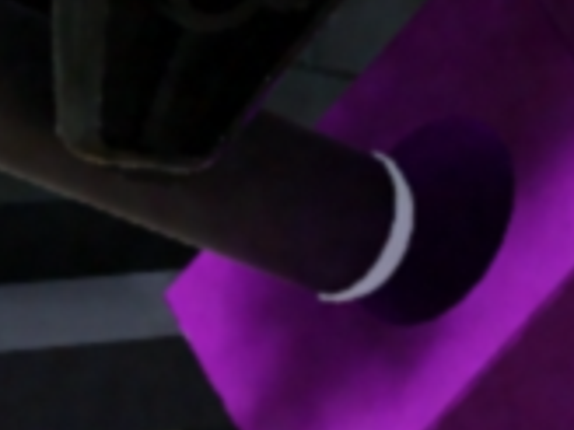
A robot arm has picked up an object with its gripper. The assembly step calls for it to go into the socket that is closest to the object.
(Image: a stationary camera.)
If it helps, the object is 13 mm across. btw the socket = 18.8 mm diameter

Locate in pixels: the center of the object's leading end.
[373, 235]
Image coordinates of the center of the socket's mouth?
[430, 220]
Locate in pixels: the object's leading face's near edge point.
[414, 256]
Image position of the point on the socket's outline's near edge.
[497, 255]
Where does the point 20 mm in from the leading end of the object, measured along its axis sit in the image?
[200, 164]
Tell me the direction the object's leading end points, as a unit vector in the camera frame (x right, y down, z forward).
[0.70, 0.28, 0.66]
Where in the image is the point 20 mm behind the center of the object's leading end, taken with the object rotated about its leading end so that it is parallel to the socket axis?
[210, 152]
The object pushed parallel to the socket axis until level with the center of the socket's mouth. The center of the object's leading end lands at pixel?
[383, 240]
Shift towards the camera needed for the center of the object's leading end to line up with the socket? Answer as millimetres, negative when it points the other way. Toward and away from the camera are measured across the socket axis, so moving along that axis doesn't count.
4.1
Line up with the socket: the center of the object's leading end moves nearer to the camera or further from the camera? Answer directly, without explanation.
Nearer
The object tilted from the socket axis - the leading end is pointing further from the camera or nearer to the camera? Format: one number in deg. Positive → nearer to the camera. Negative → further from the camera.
1
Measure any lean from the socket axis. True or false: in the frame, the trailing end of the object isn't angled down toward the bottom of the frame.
False
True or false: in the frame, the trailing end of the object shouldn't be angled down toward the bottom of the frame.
True
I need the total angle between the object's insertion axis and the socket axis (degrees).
4
